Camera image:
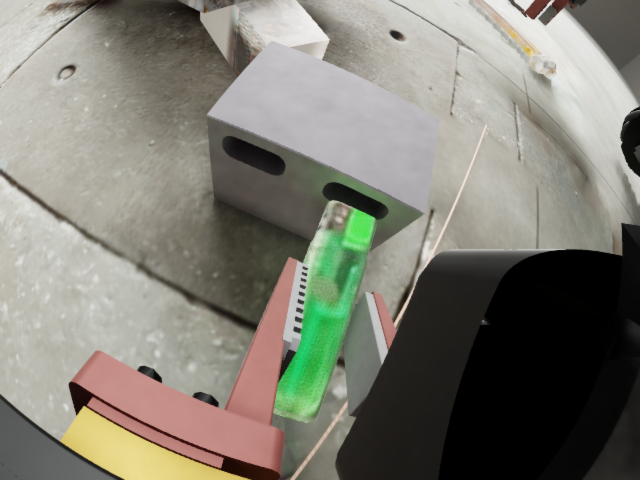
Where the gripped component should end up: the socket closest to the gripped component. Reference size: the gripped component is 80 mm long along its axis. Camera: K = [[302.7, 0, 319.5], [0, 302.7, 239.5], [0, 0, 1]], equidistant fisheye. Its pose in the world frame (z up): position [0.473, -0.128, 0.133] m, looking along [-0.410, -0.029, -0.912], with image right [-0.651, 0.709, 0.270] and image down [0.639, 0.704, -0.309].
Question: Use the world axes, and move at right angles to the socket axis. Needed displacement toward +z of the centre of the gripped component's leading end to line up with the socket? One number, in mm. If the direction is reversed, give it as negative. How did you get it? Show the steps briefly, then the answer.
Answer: Move to the right ≈ -0.3 mm, along [-0.38, 0.90, 0.22]
Move further from the camera ≈ -9.4 mm, along [-0.09, 0.20, -0.98]
z: -0.3 × 0.22 + -9.4 × -0.98 = 9.1 mm
=> +9.1
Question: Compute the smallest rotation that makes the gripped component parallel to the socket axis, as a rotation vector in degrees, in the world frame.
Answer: [0, 0, -1]
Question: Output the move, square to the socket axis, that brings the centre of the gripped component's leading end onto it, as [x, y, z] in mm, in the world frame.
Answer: [0.9, -2.1, 9.1]
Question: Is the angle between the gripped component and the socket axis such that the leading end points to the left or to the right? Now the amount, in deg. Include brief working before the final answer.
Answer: Leading end at (351, 214)
50 mm back along its center line: (311, 334)
If it were straight, that would be at (310, 333)
The difference has a component of 1.4 px to the right
At about 2.86 px/mm, that's 1.4 / 2.86 = 0.5 mm
Its rear end leans asin(0.5 / 50) = 1° that way, so its leading end points to the left
=> 1° left
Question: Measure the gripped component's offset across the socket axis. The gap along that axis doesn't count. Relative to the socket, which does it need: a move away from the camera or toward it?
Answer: toward
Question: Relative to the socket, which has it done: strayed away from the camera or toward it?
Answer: away
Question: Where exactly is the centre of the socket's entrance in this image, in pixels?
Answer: (355, 202)
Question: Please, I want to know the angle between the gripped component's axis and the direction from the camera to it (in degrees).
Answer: 61
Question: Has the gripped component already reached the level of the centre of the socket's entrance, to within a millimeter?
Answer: yes
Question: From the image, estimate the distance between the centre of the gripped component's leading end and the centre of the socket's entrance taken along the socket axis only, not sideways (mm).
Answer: 0.2
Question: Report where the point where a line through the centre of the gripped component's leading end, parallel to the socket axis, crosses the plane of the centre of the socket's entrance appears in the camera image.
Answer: (352, 213)
